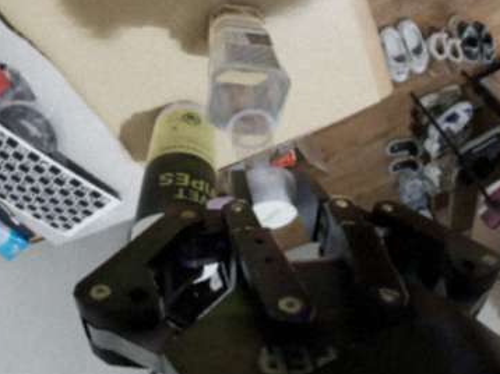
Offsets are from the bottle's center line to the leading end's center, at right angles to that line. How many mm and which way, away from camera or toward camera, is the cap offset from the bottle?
3 mm away from the camera.
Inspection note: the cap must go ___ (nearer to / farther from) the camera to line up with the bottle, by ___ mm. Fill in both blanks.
Nearer to, 3 mm
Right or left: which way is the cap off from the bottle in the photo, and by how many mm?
Right, 3 mm
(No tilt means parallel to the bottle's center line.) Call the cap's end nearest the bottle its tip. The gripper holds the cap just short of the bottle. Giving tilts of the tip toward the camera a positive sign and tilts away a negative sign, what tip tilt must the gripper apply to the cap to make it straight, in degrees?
-7°
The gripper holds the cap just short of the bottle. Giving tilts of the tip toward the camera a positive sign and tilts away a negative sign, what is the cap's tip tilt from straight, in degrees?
+7°
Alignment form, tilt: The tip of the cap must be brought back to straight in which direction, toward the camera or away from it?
The tip must be brought back 7° away from the camera.
